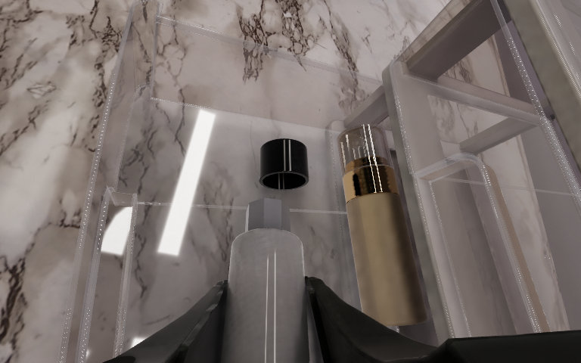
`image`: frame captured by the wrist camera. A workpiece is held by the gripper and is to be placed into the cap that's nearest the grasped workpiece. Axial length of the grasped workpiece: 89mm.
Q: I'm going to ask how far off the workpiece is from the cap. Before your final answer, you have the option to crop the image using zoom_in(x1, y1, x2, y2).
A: zoom_in(110, 83, 390, 363)
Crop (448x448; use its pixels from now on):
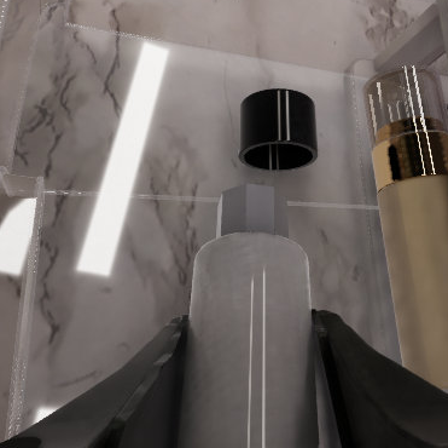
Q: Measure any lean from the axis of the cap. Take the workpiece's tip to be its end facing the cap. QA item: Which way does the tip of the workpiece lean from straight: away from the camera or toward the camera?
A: The tip leans 15° away from the camera.
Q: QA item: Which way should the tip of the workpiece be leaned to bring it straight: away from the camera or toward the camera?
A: The tip should be leaned 15° toward the camera.
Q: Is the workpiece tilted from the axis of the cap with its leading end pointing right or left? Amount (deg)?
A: 0°
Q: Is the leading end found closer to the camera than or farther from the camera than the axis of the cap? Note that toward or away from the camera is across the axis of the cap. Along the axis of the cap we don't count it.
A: Closer
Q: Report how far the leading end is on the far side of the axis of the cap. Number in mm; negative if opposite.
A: -4.4
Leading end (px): (252, 202)
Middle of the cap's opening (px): (278, 157)
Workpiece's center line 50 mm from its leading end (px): (250, 363)
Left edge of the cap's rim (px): (243, 158)
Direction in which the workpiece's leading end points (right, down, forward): [-0.03, -0.80, 0.60]
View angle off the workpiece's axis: 58°
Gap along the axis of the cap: 17.5 mm
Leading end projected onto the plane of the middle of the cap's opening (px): (252, 153)
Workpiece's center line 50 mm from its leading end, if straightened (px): (252, 368)
